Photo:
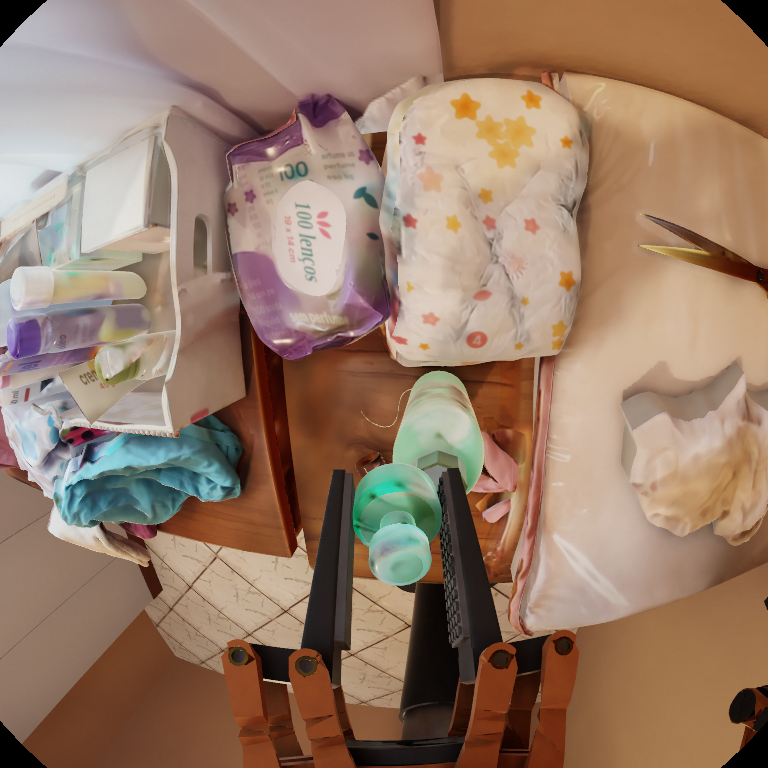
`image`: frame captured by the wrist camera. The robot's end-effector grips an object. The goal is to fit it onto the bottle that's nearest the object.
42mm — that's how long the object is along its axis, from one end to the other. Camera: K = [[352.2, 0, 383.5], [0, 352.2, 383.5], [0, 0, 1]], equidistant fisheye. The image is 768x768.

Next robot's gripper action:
Tilt the object's back end 9° left, pivoting on its leading end. Shift the object 18.0 mm right and 7.3 mm to the far side. Then slide it straight on.
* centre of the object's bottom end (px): [395, 499]
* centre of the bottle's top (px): [438, 488]
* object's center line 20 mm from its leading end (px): [397, 527]
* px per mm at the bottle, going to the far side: 1.8
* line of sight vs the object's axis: 31°
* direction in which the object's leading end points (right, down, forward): [-0.01, -0.21, 0.98]
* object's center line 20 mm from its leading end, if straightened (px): [389, 527]
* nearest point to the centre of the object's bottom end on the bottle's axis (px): [437, 518]
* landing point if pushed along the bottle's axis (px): [402, 471]
